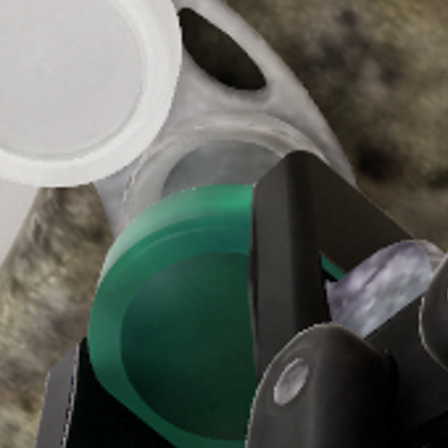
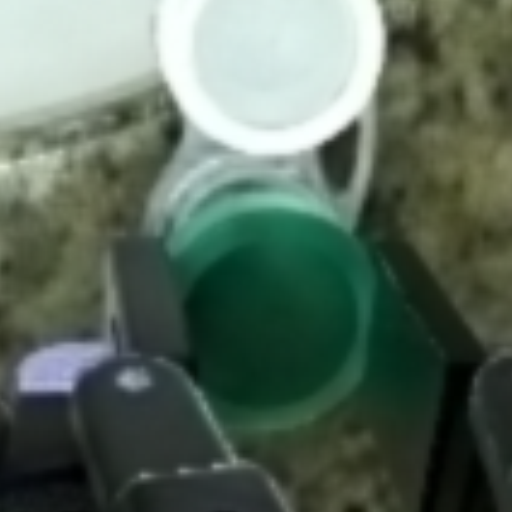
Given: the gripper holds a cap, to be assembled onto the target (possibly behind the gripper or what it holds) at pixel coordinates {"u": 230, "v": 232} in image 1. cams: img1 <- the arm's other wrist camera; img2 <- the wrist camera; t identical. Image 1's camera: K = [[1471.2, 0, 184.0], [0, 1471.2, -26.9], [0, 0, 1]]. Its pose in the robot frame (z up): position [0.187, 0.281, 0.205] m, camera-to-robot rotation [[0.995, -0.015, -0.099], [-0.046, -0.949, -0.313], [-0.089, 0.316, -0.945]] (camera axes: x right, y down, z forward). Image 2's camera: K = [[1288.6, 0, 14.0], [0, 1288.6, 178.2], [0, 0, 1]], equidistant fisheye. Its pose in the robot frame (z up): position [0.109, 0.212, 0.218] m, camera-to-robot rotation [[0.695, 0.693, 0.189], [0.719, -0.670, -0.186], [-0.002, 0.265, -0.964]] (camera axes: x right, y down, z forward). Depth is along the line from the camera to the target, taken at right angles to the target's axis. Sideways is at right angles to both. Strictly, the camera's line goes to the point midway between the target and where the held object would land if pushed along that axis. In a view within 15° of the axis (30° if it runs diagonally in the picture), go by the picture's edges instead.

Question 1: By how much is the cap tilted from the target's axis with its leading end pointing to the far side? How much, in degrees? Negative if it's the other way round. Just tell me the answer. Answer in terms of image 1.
0
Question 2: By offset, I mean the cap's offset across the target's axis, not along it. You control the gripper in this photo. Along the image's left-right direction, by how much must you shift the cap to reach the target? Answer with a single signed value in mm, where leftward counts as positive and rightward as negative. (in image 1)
+1 mm
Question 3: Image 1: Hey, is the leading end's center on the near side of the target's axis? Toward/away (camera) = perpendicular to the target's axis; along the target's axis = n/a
no
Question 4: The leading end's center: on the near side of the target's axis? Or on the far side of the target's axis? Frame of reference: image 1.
far side
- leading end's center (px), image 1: [232, 304]
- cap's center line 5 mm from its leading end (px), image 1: [230, 328]
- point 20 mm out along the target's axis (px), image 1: [219, 322]
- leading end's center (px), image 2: [258, 301]
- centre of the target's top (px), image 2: [251, 255]
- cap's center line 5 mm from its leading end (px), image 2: [264, 314]
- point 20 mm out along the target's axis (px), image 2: [278, 305]
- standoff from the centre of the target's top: 1.2 cm
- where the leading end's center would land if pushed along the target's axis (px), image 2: [243, 270]
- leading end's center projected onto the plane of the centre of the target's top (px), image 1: [238, 251]
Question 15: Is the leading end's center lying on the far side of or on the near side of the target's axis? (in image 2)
far side
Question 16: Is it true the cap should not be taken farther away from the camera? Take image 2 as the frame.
Yes
